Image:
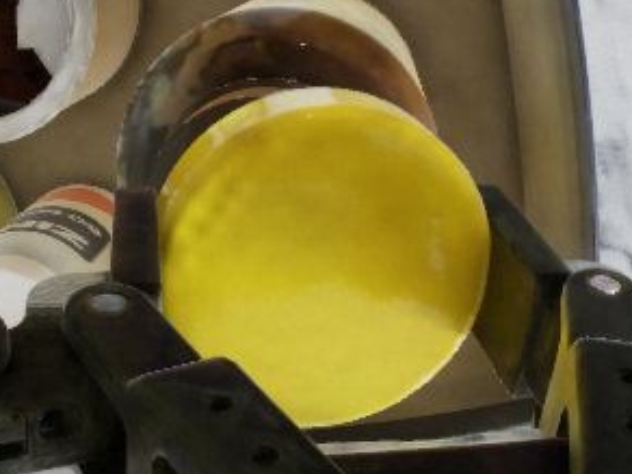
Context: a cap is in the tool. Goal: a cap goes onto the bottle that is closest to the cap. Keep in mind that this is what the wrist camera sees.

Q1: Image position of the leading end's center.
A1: [310, 247]
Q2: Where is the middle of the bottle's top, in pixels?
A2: [260, 214]
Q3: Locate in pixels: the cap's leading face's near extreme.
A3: [361, 91]
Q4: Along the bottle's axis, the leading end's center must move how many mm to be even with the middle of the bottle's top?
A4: 34.7 mm
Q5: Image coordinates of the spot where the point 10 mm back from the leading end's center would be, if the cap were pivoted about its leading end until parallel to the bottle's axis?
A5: [306, 266]
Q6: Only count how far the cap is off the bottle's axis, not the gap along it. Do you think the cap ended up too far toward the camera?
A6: Yes
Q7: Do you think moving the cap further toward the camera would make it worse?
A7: Yes
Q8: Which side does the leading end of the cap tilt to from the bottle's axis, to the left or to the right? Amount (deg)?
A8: 14 degrees left
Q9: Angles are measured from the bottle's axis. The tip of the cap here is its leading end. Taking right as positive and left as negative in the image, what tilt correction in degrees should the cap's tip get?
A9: 14°
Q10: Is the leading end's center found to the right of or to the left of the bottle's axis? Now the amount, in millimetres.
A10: 11.2 mm right
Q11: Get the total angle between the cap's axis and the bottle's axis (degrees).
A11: 14
